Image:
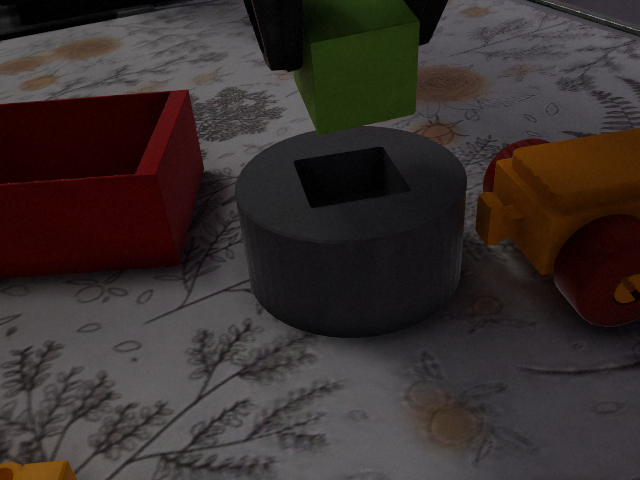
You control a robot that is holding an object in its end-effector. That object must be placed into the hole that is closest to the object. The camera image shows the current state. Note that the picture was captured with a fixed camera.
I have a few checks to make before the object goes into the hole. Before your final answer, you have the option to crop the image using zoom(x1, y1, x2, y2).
zoom(130, 0, 520, 390)
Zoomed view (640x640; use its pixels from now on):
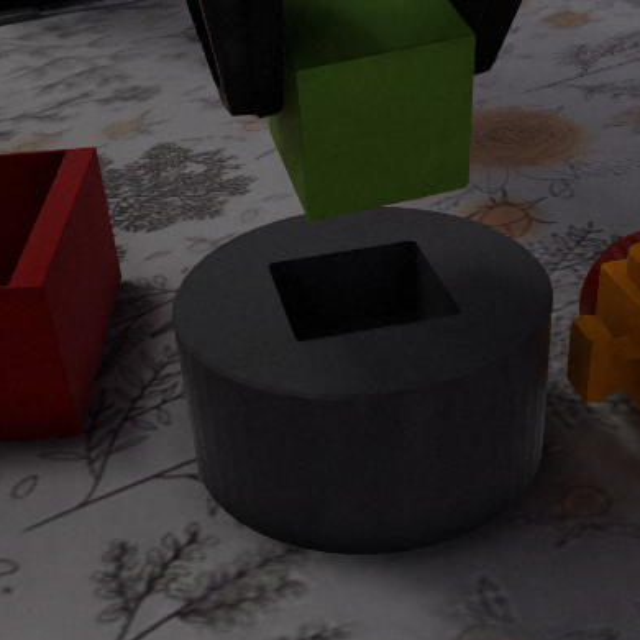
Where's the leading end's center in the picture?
[365, 161]
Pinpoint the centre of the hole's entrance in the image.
[359, 287]
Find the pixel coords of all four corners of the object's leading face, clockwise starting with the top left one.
[269, 134], [416, 103], [470, 189], [308, 225]
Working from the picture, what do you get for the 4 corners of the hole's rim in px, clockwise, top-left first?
[267, 263], [414, 239], [462, 313], [296, 342]
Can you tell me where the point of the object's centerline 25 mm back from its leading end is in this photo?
[359, 8]
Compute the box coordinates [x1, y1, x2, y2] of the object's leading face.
[269, 103, 470, 225]
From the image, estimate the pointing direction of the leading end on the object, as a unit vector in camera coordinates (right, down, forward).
[0.07, 0.68, 0.73]
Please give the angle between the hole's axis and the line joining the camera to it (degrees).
60.5°
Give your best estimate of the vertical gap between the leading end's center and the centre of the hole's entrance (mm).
23.5 mm
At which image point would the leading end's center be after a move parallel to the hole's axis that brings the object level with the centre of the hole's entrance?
[371, 292]
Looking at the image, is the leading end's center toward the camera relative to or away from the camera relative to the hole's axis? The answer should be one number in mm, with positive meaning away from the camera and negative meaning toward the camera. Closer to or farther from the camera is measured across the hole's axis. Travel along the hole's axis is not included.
-2.0
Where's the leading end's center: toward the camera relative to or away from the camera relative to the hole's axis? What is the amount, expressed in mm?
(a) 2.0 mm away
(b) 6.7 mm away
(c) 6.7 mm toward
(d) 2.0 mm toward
d
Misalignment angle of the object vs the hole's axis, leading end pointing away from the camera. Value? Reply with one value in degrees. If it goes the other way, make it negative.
11.9
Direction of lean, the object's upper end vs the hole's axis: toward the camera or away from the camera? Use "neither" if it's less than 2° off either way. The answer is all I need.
Toward
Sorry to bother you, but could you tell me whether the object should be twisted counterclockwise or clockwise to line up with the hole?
Clockwise
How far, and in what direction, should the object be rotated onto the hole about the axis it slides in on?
2.2 degrees clockwise
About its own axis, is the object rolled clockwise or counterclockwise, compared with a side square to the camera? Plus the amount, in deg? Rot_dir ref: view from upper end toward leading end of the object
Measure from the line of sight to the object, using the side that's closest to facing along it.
Counterclockwise, 15.7°
